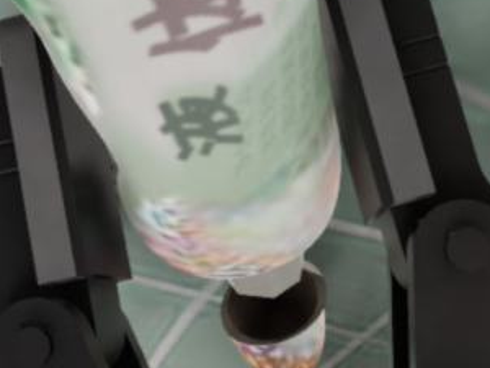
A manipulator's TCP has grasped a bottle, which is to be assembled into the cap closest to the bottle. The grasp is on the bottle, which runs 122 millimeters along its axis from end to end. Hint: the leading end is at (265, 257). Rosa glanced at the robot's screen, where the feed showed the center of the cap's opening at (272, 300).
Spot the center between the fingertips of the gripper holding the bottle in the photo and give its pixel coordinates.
(192, 39)
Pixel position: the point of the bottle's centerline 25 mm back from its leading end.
(238, 183)
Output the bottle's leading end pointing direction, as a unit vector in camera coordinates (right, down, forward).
[0.22, 0.55, 0.81]
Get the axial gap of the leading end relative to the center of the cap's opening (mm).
10.6
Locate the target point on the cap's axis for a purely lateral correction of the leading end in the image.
(259, 269)
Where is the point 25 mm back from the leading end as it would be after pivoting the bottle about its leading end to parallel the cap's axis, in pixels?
(231, 167)
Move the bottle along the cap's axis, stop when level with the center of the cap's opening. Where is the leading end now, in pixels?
(276, 288)
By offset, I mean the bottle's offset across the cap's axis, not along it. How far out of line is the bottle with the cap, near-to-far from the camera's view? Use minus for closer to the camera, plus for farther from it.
+2.4 mm
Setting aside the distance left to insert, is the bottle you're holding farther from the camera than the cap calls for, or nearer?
Farther
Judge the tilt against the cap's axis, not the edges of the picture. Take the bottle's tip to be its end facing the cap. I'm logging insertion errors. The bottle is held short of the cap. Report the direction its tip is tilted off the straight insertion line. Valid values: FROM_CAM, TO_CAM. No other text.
FROM_CAM
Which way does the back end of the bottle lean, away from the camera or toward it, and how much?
Toward the camera, 9 degrees.
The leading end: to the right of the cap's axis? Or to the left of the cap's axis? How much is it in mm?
1.8 mm right
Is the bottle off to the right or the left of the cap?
It's off to the right.
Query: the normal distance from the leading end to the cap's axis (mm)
3.0
